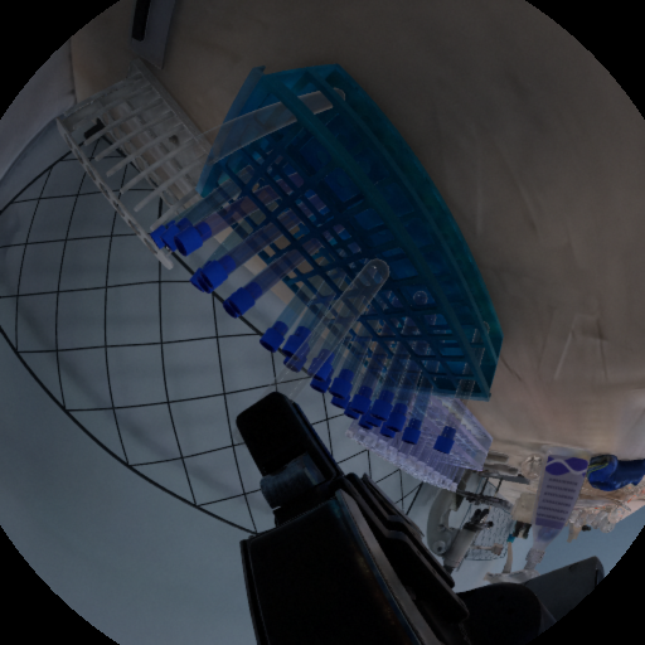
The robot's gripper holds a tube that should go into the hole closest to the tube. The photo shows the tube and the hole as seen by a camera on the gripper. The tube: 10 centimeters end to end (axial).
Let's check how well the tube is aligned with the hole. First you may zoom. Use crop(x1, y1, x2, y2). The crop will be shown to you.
crop(330, 190, 480, 340)
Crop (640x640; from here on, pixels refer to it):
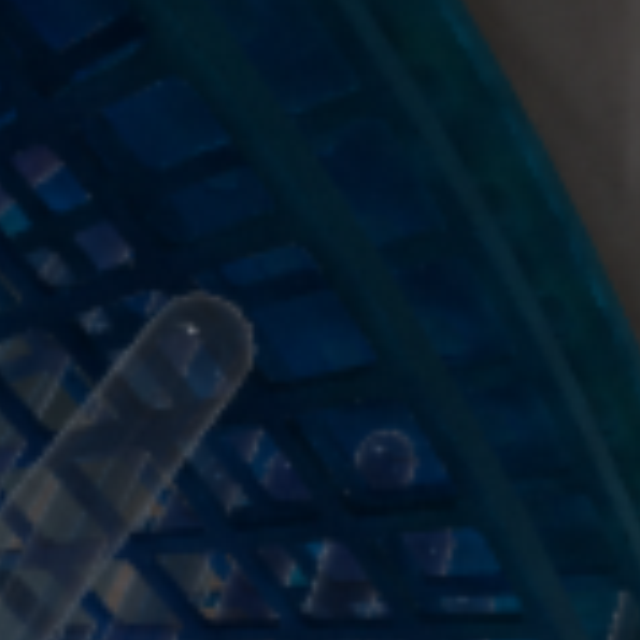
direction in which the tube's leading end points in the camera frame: [0.61, -0.76, 0.24]
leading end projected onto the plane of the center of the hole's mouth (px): (247, 279)
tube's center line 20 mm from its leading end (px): (127, 441)
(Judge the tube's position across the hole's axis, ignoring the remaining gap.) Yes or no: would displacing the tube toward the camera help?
No
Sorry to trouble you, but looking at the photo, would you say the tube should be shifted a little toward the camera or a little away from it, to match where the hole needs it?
away
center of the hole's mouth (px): (281, 324)
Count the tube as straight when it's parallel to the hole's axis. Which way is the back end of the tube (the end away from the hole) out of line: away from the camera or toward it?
Away from the camera
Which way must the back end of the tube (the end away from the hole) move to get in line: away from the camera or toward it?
Toward it
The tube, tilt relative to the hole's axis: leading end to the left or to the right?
right
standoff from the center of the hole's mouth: 5.9 mm
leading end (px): (227, 311)
